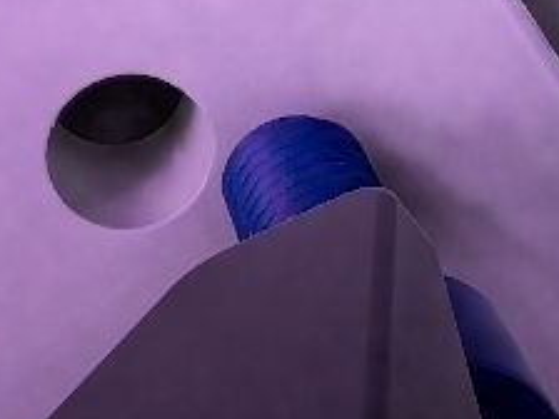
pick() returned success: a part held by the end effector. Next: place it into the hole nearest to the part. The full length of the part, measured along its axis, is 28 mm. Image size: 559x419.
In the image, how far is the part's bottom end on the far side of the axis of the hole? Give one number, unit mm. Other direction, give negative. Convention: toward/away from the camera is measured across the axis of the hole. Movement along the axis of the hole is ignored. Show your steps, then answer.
Leading end at [294, 176], hole at [130, 153]
Gap along the axis ≈ 2.3 mm
Pushed straight in, it lands at [287, 161]
Its miss has a component of 58.2 px to the far side
Scale that way ≈ 16.64 px/mm
Offset = 58.2 / 16.64 = 3.5 mm
So: +3.5

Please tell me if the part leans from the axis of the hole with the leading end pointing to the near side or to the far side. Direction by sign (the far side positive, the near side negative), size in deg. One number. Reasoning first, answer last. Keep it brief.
Leading end at [294, 176]
10 mm back along its center line: [335, 266]
If it were straight, that would be at [325, 246]
The difference has a component of 23.4 px to the far side
At about 18.07 px/mm, that's 23.4 / 18.07 = 1.3 mm
Its rear end leans asin(1.3 / 10) = 7° that way, so its leading end points to the near side
So: -7
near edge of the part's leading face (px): [274, 113]
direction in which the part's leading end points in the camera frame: [-0.25, -0.38, 0.89]
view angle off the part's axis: 30 degrees
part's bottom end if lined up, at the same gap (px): [133, 168]
